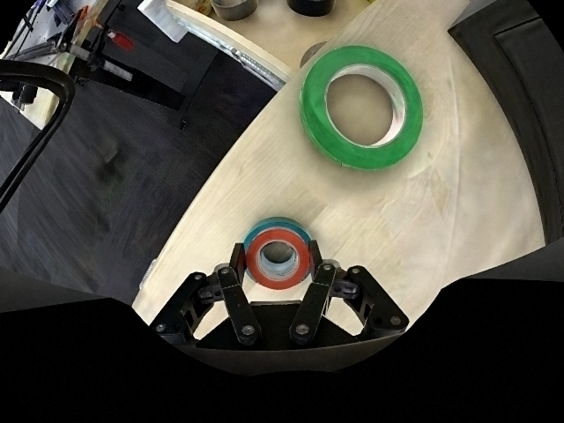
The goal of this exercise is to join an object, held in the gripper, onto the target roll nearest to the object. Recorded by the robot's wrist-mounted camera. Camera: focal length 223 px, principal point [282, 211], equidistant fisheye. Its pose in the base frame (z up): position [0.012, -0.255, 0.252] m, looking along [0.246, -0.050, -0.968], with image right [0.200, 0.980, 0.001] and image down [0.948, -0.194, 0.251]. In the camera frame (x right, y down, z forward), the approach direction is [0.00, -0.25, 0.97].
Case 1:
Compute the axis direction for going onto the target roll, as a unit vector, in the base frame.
[0.00, 0.00, -1.00]
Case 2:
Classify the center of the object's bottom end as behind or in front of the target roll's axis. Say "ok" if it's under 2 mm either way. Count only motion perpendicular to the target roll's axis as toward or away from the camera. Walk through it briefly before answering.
Leading end at [278, 254], target roll at [278, 258]
Gap along the axis ≈ 9.2 mm
Pushed straight on, it lands at [278, 250]
Its miss has a component of 7.7 px toward the viewer
Scale that way ≈ 0.95 px/mm
Offset = 7.7 / 0.95 = 8.1 mm
Final answer: in front
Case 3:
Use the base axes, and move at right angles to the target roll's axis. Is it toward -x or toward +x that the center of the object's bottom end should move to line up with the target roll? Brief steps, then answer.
Move to the right ≈ 0.0 mm, along [0.24, 0.97, 0.00]
Move away from the viewer ≈ 8.2 mm, along [0.97, -0.24, 0.00]
x: 0.0 × 0.24 + 8.2 × 0.97 = 8.0 mm
Final answer: +x
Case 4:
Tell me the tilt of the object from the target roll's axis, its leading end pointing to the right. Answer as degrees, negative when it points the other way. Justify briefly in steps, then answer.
Leading end at [278, 254]
10 mm back along its center line: [277, 257]
If it were straight, that would be at [277, 259]
The difference has a component of 0.1 px to the left
At about 1.16 px/mm, that's 0.1 / 1.16 = 0.1 mm
Its back end leans asin(0.1 / 10) = 1° that way, so its leading end points to the right
Final answer: +1
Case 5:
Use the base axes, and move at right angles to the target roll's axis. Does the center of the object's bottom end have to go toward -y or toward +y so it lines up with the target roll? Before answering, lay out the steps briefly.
Move to the right ≈ 0.0 mm, along [0.24, 0.97, 0.00]
Move away from the viewer ≈ 8.2 mm, along [0.97, -0.24, 0.00]
y: 0.0 × 0.97 + 8.2 × -0.24 = -2.0 mm
Final answer: -y
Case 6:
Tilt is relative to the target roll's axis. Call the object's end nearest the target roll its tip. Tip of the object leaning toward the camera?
No
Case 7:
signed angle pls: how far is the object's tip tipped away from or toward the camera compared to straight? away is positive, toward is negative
+12°
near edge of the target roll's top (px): [279, 222]
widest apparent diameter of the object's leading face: 58 px
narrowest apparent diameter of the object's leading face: 55 px
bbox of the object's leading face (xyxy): [249, 226, 307, 282]
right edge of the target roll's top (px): [315, 259]
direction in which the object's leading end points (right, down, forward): [0.00, -0.04, 1.00]
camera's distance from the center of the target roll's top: 21.4 cm
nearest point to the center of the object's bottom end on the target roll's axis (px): [277, 262]
